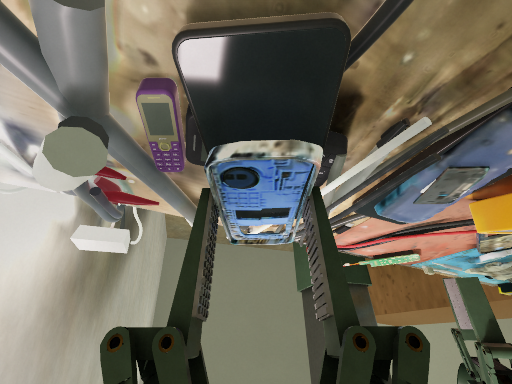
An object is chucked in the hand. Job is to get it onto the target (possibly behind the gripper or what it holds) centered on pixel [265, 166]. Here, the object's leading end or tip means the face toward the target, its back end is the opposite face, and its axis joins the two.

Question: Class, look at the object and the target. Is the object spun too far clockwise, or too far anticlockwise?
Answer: clockwise
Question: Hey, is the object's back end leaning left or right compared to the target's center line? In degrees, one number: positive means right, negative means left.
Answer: 0
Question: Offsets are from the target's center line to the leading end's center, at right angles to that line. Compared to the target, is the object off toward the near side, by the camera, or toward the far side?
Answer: Toward the far side, 18 mm.
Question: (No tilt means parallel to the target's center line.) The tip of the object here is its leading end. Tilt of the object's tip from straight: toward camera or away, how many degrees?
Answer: Toward, 4°
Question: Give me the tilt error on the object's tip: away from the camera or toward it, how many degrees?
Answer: Toward the camera, 4°
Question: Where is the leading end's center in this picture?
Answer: (263, 204)
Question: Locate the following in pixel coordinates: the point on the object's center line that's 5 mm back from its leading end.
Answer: (264, 210)
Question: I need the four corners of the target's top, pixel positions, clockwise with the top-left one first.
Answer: (162, 34), (358, 18), (306, 219), (230, 221)
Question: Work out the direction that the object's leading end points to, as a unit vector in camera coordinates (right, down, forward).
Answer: [0.00, -0.86, 0.51]
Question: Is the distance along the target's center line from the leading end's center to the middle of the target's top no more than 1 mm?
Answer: No
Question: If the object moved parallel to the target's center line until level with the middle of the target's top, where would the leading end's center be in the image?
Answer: (263, 182)
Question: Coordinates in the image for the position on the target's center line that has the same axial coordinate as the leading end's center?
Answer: (265, 189)
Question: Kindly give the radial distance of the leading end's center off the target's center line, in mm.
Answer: 18
